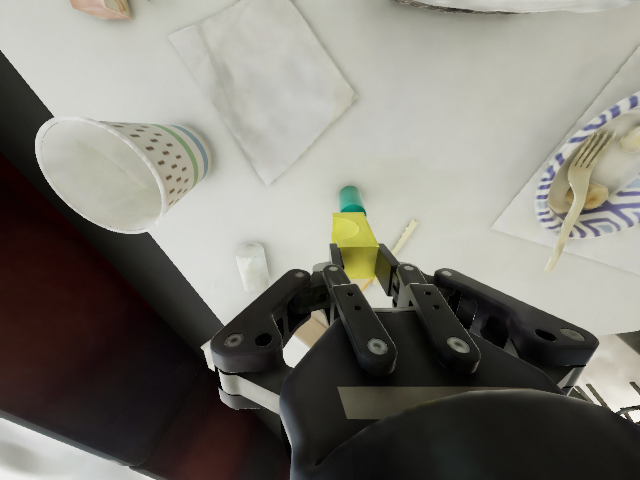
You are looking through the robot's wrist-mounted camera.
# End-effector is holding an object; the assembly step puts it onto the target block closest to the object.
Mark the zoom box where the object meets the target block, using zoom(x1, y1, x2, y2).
zoom(280, 180, 390, 290)
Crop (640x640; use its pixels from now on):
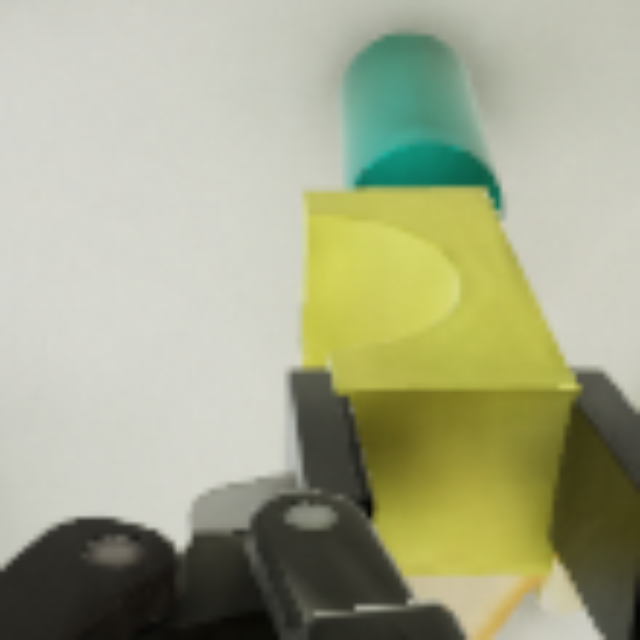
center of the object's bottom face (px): (388,269)
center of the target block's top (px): (423,216)
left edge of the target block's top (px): (344,229)
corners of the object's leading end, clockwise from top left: (302,188), (485,186), (468,344), (298,346)
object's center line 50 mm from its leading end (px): (435,441)
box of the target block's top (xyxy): [344, 142, 505, 286]
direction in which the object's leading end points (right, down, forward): [-0.02, -0.51, 0.86]
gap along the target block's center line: 19 mm
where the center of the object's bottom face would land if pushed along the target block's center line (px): (382,218)
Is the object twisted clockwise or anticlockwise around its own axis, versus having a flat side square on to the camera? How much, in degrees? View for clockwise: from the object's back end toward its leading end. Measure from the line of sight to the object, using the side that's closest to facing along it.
clockwise, 17 degrees
